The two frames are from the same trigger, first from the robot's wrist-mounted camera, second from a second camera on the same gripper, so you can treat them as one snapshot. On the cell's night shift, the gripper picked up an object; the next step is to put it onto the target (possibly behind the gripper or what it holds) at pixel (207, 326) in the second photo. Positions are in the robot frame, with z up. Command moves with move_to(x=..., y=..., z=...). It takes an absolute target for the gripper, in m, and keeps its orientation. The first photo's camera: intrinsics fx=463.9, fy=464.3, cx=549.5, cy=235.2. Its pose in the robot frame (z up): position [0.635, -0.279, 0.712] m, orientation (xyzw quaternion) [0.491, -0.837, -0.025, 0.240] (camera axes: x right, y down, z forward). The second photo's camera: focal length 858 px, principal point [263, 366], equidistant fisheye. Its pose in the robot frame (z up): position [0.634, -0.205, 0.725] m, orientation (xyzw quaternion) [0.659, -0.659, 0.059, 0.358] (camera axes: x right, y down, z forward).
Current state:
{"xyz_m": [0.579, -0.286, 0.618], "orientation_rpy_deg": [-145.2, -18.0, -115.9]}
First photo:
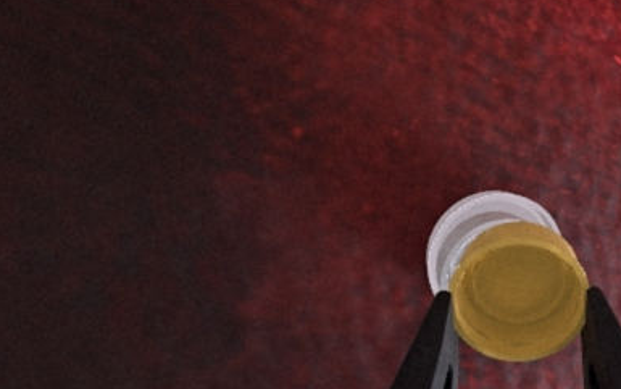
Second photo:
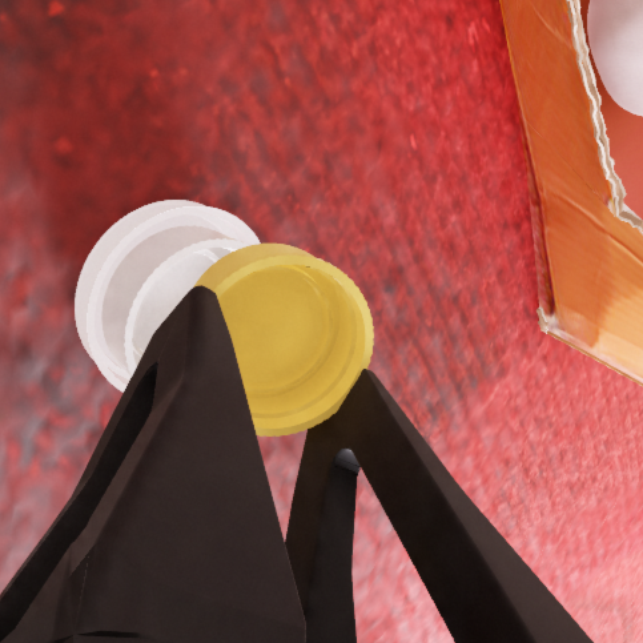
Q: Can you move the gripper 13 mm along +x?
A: move_to(x=0.592, y=-0.286, z=0.618)
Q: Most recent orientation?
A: [-145.2, -18.0, -115.9]
